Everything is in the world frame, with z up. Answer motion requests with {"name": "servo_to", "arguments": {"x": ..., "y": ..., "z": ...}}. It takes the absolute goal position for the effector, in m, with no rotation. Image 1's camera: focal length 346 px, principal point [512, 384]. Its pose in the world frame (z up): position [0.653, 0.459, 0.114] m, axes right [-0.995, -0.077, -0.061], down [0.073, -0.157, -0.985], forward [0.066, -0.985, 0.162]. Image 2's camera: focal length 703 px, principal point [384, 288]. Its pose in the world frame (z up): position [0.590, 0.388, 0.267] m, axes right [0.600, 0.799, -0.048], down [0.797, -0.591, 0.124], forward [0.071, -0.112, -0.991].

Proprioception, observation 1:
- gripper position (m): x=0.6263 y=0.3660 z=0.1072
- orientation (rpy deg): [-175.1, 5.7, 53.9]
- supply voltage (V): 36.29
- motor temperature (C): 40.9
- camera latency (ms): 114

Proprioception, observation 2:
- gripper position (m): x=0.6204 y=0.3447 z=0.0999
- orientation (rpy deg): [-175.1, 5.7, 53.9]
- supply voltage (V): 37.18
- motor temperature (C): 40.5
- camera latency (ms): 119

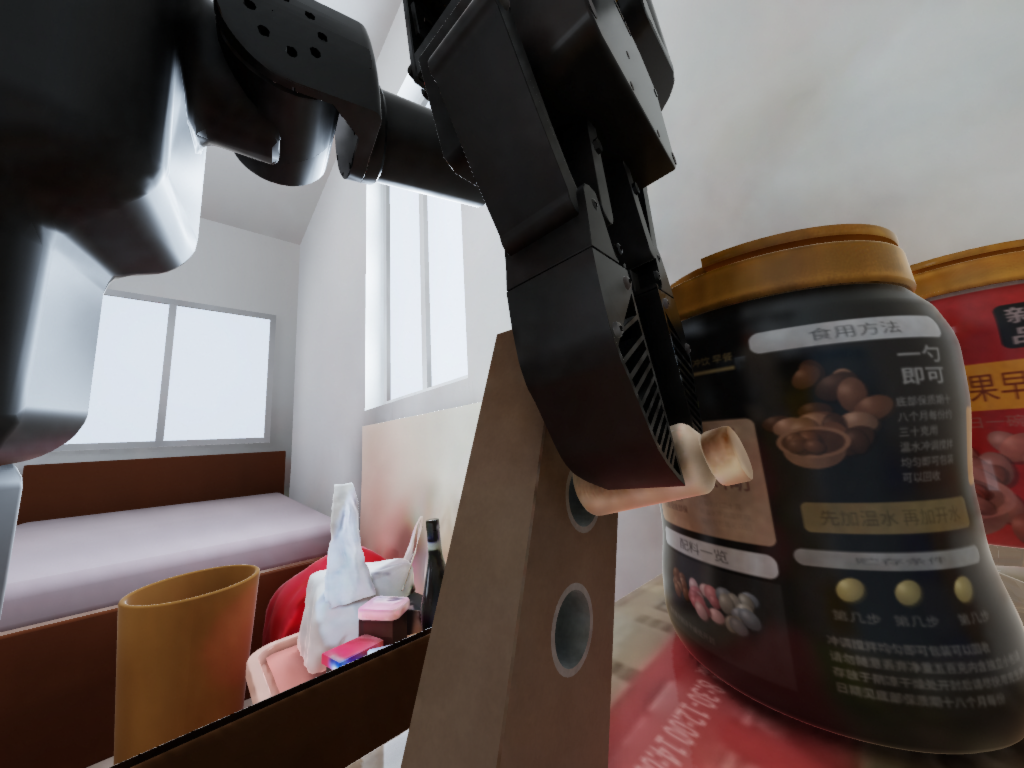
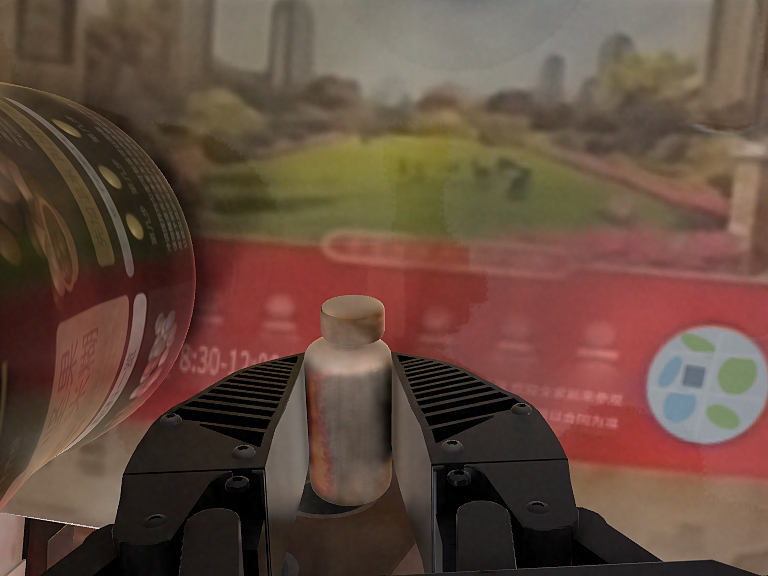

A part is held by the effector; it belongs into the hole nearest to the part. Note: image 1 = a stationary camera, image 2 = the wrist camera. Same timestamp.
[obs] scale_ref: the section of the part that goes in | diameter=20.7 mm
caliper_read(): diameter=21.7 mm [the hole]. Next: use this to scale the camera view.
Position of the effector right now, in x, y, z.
x=0.6204 y=0.3447 z=0.0999
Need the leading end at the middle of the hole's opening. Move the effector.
{"name": "servo_to", "arguments": {"x": 0.6211, "y": 0.3363, "z": 0.0954}}
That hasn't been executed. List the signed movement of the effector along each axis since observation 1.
x=-0.0059 y=-0.0213 z=-0.0073
